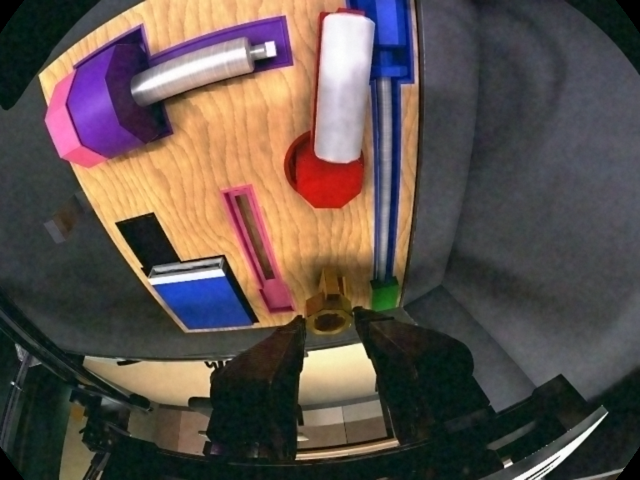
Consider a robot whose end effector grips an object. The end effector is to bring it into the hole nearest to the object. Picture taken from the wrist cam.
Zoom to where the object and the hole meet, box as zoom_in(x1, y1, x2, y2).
zoom_in(250, 210, 390, 350)
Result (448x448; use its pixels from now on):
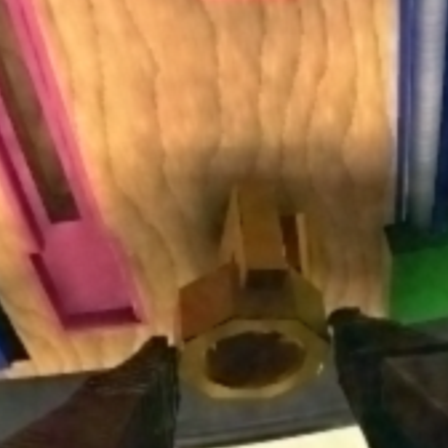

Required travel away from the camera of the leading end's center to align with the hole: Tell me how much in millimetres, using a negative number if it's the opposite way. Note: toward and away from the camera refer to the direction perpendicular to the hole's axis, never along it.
15.4

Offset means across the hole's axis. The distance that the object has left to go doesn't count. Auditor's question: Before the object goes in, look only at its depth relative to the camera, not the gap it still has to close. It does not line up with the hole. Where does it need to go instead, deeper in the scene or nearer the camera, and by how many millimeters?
Deeper in the scene, 15.4 mm

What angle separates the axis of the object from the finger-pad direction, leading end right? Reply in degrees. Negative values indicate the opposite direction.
0

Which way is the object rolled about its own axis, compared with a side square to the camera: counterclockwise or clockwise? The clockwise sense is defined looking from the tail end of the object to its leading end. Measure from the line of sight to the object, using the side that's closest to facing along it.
Clockwise

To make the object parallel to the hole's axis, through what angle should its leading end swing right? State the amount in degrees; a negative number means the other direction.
-1

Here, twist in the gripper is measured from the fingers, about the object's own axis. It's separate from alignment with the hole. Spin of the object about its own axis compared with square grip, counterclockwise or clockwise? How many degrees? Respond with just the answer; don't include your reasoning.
Clockwise, 12°

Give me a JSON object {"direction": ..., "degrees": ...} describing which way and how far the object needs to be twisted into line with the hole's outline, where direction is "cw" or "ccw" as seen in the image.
{"direction": "ccw", "degrees": 15}

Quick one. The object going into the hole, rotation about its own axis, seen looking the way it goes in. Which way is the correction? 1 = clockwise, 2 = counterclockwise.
2
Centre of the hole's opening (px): [288, 277]
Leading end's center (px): [238, 242]
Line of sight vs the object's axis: 49°
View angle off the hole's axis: 53°
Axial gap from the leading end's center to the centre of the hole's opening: 1.0 mm
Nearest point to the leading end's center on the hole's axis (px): [289, 281]
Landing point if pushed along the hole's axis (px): [238, 238]
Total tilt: 1°
